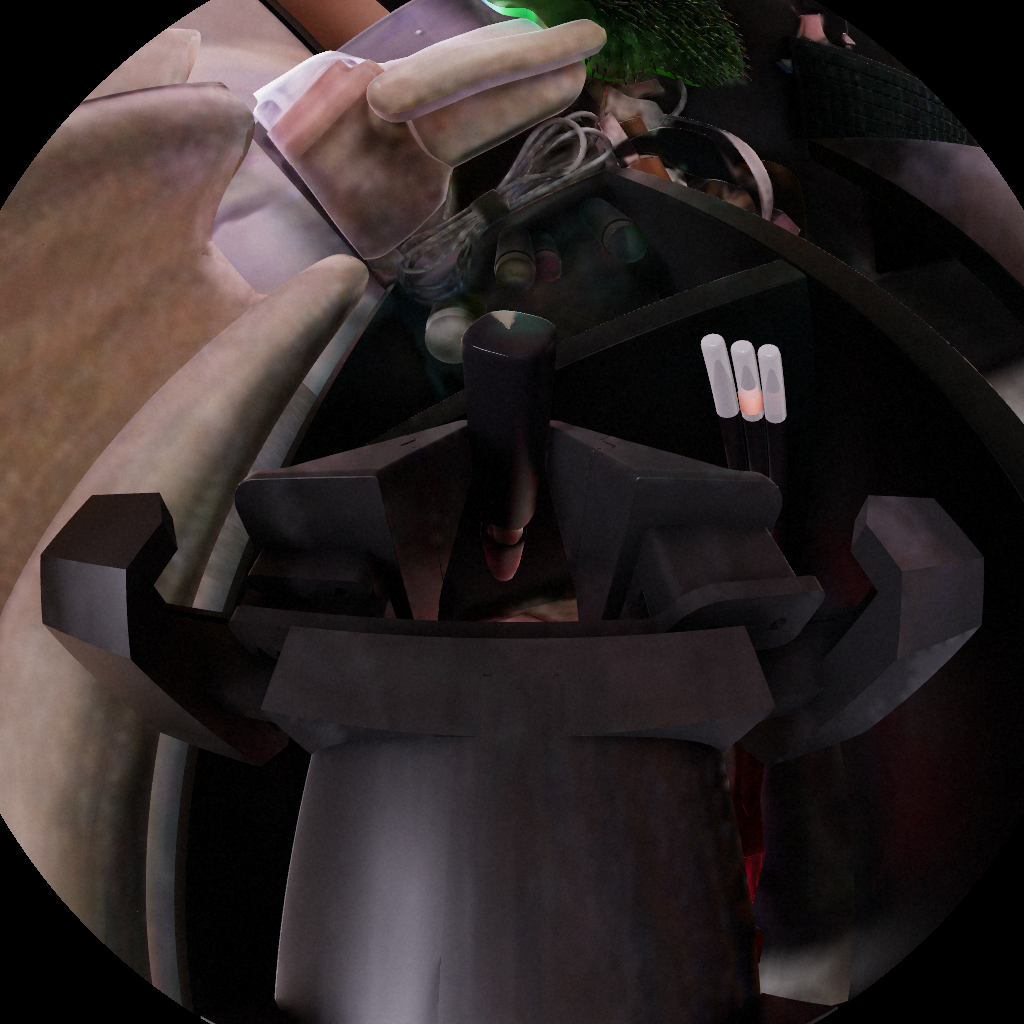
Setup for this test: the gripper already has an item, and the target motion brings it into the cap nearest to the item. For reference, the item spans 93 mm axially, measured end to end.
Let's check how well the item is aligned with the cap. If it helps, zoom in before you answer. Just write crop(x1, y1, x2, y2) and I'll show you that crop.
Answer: crop(430, 470, 570, 610)
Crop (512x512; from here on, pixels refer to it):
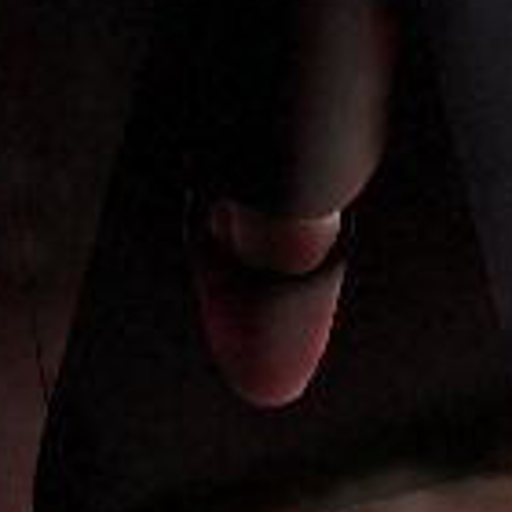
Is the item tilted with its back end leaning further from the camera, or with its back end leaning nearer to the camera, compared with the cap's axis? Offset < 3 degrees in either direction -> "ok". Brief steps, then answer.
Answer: If it were straight, the item would be seen about 36° from end-on
It's seen about 30° from end-on
Its back end leans 36 - 30 = 6° nearer to the camera, so its leading end points further from the camera
Answer: nearer
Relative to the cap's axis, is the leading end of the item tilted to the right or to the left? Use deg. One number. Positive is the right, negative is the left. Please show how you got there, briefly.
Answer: Leading end at [286, 232]
30 mm back along its center line: [286, 72]
If it were straight, that would be at [292, 48]
The difference has a component of 5.3 px to the left
At about 10.61 px/mm, that's 5.3 / 10.61 = 0.5 mm
Its back end leans asin(0.5 / 30) = 1° that way, so its leading end points to the right
Answer: 1
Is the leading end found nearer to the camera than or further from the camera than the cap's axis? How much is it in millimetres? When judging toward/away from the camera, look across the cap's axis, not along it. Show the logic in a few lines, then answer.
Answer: Leading end at [286, 232], cap at [268, 216]
Gap along the axis ≈ 1.3 mm
Pushed straight in, it lands at [286, 239]
Its miss has a component of 22.2 px nearer to the camera
Scale that way ≈ 7.26 px/mm
Offset = 22.2 / 7.26 = 3.1 mm
Answer: nearer, 3.1 mm
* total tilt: 6 degrees
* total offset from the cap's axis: 3.7 mm
